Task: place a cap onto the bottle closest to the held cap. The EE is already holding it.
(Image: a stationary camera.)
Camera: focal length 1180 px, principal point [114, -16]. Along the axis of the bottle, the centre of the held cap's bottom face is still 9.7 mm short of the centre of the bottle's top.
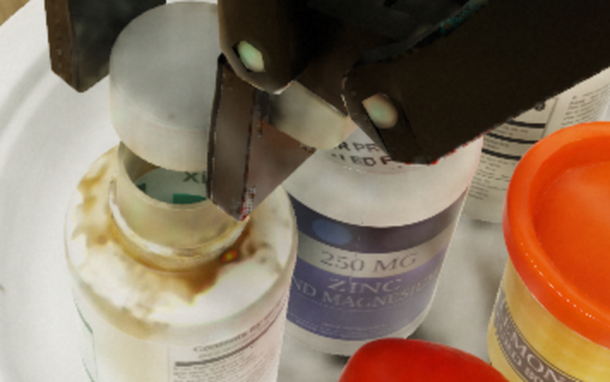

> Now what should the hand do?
Shift the cap 1.6 mm left and 3.4 mm toward the camera. Then slide it straight on.
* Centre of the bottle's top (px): [180, 155]
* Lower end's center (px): [190, 104]
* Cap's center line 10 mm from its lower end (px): [191, 65]
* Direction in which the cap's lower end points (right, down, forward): [0.03, 0.68, 0.73]
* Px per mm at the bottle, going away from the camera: 4.9
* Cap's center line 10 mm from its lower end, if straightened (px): [191, 65]
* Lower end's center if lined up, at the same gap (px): [180, 120]
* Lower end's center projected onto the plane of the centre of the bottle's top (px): [189, 139]
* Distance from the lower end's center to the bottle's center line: 3.7 mm
